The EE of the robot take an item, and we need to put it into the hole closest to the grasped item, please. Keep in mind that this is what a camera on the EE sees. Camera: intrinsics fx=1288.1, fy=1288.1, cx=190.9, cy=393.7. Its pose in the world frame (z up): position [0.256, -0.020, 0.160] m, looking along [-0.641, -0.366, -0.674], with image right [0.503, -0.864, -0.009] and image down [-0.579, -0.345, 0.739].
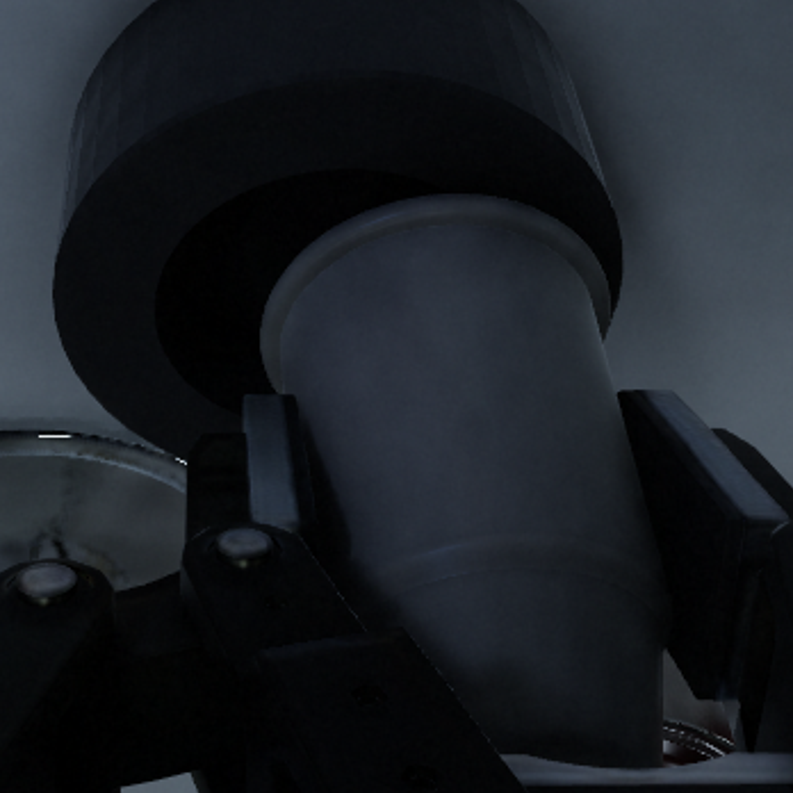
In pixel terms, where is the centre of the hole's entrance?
(334, 313)

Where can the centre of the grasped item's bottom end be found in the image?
(430, 321)

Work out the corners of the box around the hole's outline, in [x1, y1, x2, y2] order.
[155, 170, 516, 430]

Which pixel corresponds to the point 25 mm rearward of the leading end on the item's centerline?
(456, 462)

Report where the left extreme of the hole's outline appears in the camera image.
(158, 337)

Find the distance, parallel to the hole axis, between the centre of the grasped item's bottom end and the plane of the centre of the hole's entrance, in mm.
3 mm

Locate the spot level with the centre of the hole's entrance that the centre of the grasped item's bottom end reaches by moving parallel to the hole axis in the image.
(428, 307)

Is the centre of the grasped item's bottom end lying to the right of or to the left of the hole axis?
Right

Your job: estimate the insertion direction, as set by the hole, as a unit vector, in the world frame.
[0.00, 0.00, -1.00]

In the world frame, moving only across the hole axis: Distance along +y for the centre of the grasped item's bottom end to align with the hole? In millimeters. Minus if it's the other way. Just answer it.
11

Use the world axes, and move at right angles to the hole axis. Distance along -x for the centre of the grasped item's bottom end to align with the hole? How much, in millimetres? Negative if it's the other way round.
8

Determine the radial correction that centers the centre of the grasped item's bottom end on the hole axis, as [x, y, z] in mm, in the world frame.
[-7.6, 10.5, 0.0]

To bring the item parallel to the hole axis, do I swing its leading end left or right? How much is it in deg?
1° right

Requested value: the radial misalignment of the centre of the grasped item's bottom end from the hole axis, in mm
13
